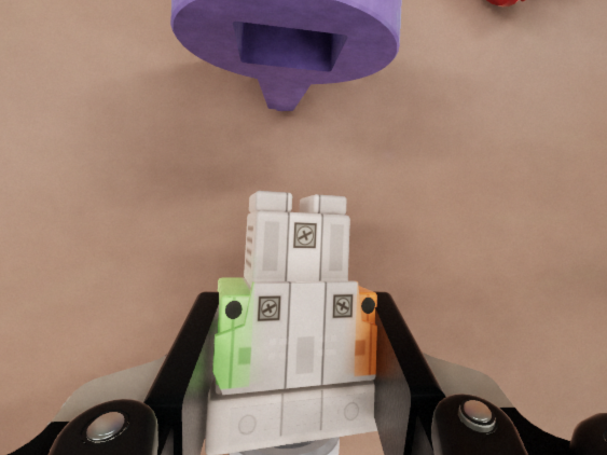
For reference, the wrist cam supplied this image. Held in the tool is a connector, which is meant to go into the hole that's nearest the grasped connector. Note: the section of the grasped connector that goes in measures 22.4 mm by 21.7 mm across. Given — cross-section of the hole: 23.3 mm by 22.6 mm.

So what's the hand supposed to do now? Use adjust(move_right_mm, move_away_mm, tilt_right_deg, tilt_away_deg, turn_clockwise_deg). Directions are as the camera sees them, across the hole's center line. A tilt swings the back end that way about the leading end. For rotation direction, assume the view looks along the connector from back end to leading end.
adjust(-3.5, -10.1, 0, 4, -9)
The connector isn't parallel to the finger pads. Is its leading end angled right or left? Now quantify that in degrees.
0°
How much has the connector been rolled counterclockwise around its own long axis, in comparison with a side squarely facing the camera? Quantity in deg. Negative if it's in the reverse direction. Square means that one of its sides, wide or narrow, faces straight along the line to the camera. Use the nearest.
-13
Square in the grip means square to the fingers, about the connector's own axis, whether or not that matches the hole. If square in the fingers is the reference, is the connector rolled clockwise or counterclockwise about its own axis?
Clockwise
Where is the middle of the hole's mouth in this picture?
(289, 50)
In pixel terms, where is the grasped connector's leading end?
(296, 195)
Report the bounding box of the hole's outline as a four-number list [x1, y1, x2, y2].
[232, 20, 348, 72]
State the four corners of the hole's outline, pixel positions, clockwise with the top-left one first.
(232, 20), (348, 35), (330, 72), (240, 62)
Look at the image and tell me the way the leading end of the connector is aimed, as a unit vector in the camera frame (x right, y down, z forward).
[0.04, -1.00, 0.08]
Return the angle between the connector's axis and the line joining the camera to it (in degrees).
85°
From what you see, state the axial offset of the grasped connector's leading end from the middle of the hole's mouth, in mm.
33.2 mm
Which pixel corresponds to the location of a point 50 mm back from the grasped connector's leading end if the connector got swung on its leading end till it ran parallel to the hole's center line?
(287, 389)
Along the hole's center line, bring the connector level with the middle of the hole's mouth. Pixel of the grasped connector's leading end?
(302, 67)
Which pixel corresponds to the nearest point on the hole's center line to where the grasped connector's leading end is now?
(282, 194)
